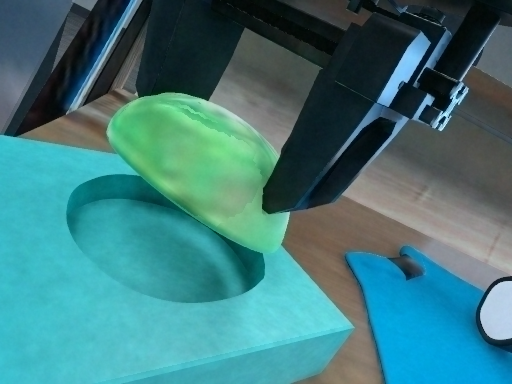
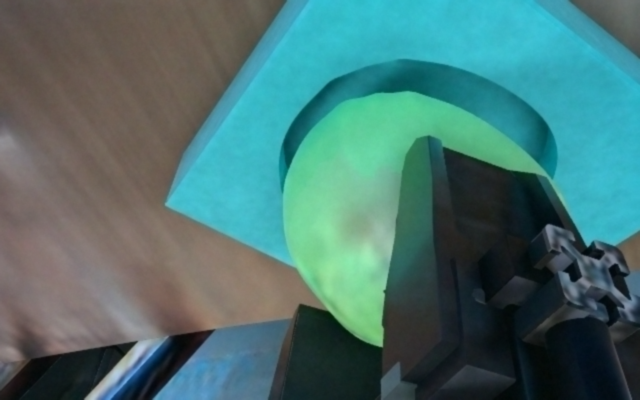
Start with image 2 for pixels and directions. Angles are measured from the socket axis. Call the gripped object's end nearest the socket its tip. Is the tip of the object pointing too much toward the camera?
No

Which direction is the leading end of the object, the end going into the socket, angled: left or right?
right

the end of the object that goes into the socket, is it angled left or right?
right

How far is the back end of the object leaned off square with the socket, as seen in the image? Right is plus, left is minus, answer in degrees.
-18°

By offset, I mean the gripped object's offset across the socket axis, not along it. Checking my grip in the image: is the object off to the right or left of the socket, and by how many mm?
Right, 1 mm
